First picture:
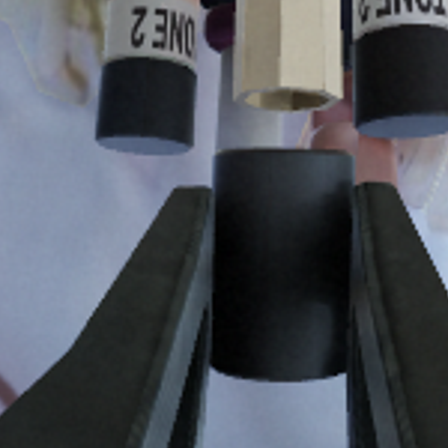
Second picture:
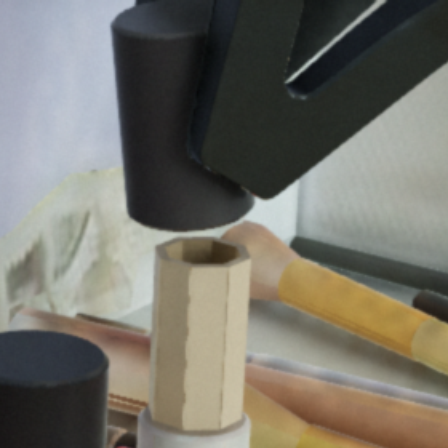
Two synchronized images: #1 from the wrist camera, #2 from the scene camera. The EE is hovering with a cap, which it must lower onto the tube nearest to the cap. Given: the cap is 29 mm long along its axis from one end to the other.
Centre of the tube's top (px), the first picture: [287, 100]
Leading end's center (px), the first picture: [284, 152]
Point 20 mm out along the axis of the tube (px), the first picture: [285, 252]
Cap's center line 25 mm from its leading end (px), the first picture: [280, 339]
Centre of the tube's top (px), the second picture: [203, 251]
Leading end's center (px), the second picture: [191, 209]
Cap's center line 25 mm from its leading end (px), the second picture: [178, 43]
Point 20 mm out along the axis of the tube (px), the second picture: [210, 119]
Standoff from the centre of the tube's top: 6.5 mm
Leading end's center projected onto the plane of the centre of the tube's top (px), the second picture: [189, 252]
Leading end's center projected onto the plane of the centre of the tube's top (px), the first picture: [284, 104]
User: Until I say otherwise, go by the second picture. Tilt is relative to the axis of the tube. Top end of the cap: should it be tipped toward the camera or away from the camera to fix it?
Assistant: away
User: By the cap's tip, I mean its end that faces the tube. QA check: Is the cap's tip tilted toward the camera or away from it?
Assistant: The tip is tilted 3° away from the camera.
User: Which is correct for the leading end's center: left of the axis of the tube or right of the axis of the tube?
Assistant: Left
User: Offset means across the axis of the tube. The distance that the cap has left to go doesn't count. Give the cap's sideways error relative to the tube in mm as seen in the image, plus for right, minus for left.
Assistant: -2.0 mm
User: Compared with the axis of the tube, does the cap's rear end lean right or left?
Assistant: Left
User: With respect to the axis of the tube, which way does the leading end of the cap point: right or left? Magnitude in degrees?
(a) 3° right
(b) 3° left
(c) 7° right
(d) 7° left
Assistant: c
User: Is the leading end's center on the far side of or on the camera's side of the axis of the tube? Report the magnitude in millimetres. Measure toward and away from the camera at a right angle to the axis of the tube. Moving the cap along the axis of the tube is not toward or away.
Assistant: Camera's side, 0.6 mm
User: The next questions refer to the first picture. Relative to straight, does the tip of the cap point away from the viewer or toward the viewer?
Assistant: toward
